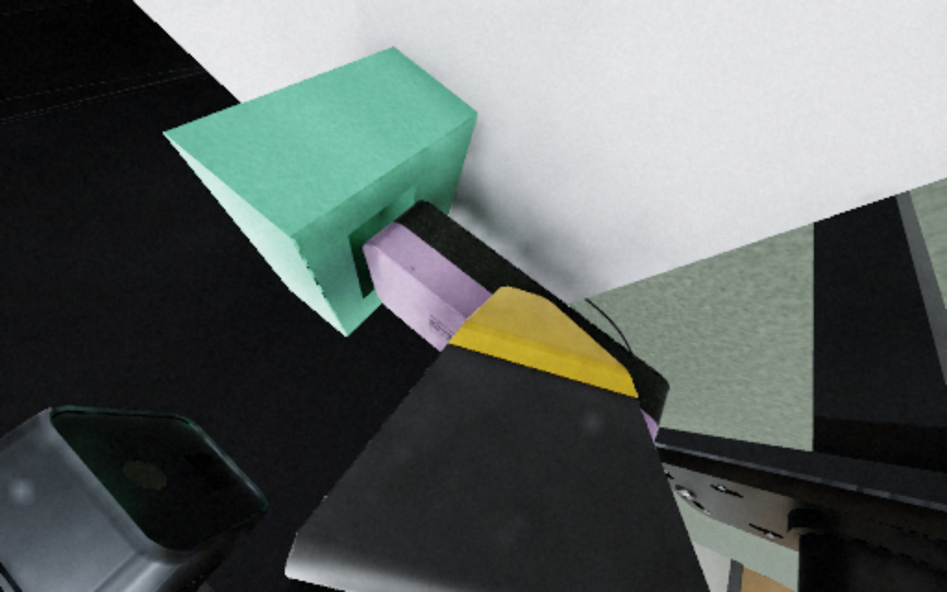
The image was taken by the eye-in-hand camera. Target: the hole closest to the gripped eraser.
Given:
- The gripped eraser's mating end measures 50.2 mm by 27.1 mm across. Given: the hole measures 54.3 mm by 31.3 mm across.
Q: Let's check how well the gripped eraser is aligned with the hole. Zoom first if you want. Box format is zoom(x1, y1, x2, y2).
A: zoom(300, 120, 520, 340)
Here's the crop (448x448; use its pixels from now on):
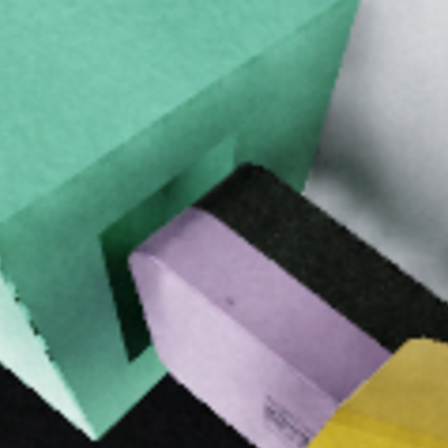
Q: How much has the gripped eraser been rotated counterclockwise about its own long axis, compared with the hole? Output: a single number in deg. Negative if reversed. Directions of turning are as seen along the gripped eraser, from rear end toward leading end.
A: 1
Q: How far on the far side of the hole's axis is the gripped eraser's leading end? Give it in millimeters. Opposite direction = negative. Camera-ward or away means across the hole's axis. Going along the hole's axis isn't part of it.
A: 0
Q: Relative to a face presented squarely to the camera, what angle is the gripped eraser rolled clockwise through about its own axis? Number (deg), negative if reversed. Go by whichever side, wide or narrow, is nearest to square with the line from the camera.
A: 24
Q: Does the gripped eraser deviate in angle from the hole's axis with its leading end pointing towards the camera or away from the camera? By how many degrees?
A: Away, 6 degrees
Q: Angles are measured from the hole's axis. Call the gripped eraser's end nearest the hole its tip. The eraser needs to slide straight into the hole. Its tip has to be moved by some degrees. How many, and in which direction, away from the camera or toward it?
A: 6 degrees, toward the camera.
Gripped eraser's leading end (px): (189, 266)
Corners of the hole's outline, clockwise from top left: (97, 233), (237, 130), (219, 282), (128, 365)
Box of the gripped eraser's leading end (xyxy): [123, 166, 235, 345]
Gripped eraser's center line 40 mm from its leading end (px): (340, 386)
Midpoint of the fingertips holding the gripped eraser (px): (396, 414)
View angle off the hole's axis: 69 degrees
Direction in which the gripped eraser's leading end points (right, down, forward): [-0.78, -0.61, 0.14]
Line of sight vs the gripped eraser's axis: 64 degrees
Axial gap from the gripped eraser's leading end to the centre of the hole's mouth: 2 mm
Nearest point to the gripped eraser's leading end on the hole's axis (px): (184, 272)
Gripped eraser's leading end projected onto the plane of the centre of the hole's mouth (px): (180, 259)
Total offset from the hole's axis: 2 mm
